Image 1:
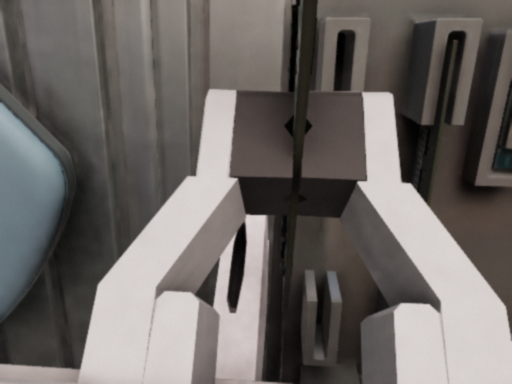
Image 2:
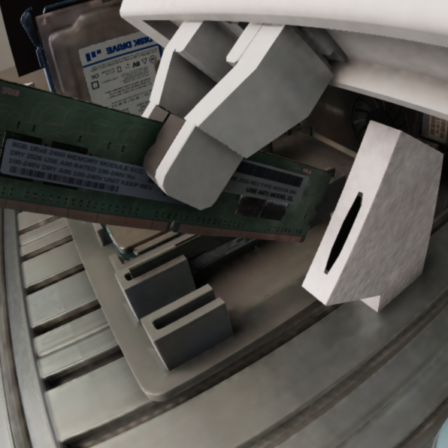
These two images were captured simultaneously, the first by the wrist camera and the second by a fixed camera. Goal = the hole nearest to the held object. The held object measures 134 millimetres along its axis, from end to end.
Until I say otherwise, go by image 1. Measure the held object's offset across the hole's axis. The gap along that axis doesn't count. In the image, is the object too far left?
No
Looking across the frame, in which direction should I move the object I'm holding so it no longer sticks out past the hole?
To the left.
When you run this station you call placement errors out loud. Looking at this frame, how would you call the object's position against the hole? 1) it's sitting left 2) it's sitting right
2
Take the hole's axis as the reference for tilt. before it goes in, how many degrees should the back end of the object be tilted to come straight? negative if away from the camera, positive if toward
-2°
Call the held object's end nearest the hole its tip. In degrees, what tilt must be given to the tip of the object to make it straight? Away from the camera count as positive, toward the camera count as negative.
-2°
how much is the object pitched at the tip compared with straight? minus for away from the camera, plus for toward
-2°
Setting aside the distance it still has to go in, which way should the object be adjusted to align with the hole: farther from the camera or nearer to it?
Farther
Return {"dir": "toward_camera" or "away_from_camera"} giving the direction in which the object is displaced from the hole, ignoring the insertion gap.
{"dir": "toward_camera"}
